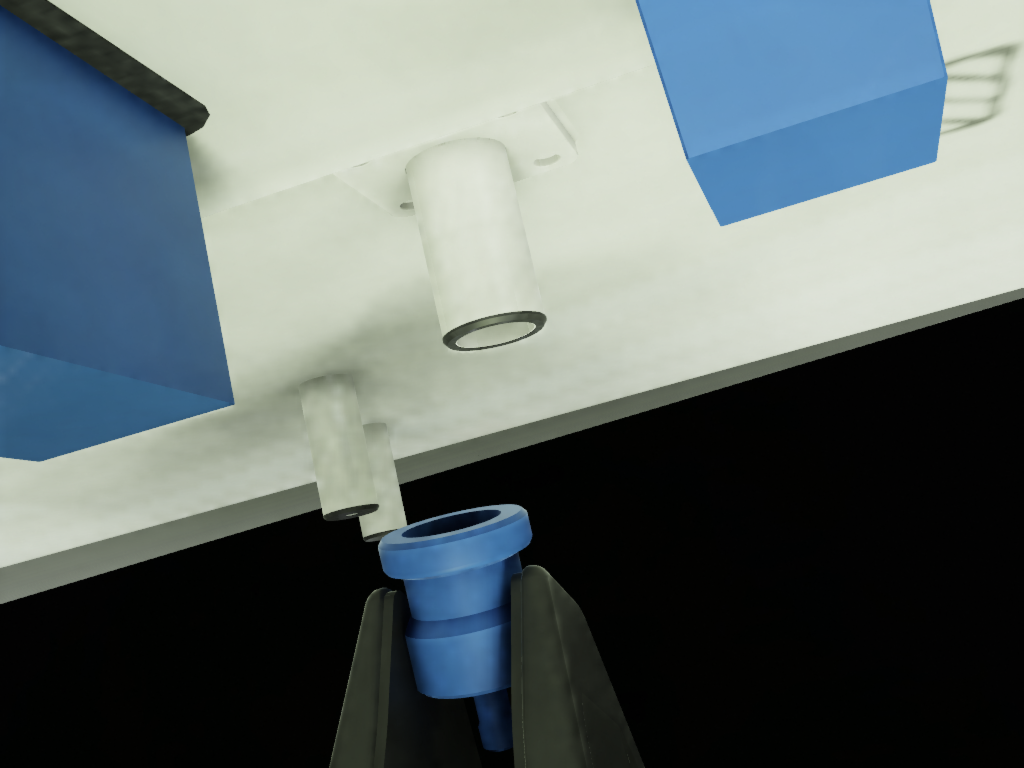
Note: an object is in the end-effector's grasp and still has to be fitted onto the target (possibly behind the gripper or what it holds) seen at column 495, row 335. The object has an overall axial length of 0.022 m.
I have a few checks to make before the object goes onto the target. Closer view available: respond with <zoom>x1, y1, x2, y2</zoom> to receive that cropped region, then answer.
<zoom>90, 148, 710, 768</zoom>
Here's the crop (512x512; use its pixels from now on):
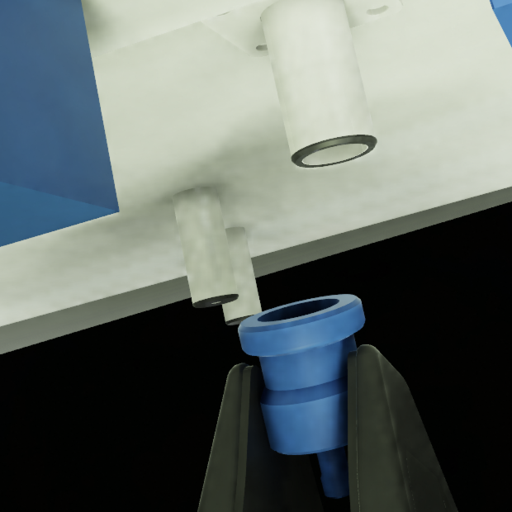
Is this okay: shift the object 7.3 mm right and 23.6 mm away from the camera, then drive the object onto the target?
No. That move goes the wrong way. Swing the object's rear end 14.7° towards the camera, pivoting on its leading end. Move the object 7.3 mm right and 23.6 mm towards the camera. Then push it straight on.
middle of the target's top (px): (335, 154)
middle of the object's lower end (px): (298, 309)
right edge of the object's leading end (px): (360, 295)
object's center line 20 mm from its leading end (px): (336, 475)
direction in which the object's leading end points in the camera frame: [-0.22, -0.97, -0.06]
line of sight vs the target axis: 76.2°
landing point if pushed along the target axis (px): (278, 216)
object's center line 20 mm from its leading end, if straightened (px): (335, 484)
